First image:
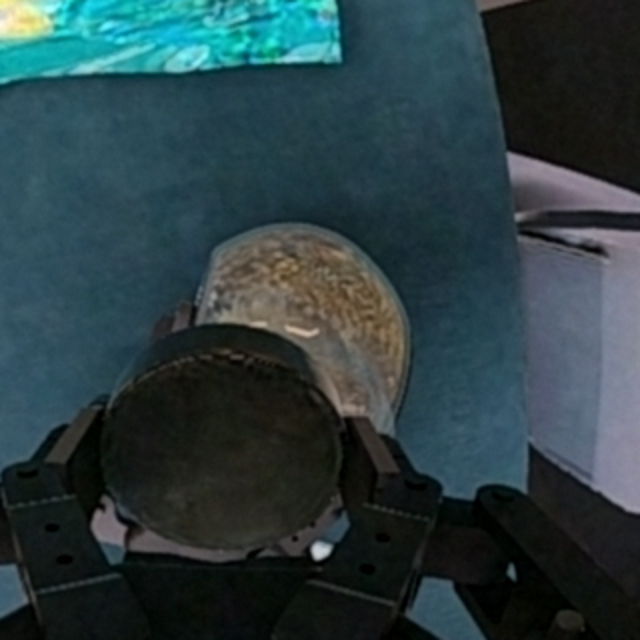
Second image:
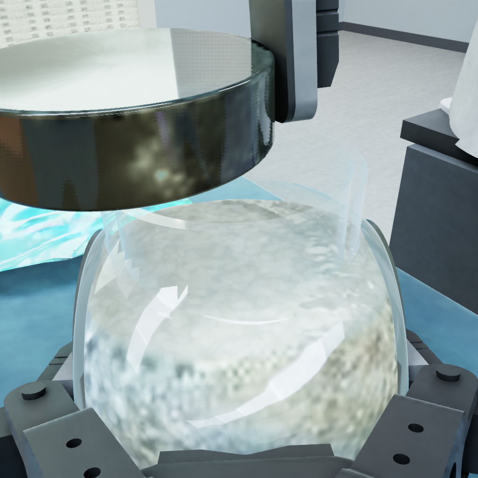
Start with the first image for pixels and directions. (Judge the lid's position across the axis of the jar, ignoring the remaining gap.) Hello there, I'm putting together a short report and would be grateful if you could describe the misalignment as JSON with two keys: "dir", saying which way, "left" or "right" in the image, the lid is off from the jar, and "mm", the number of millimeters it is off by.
{"dir": "left", "mm": 20.0}
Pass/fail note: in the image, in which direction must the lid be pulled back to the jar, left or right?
Right
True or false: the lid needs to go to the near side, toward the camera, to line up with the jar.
False
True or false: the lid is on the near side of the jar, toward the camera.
True
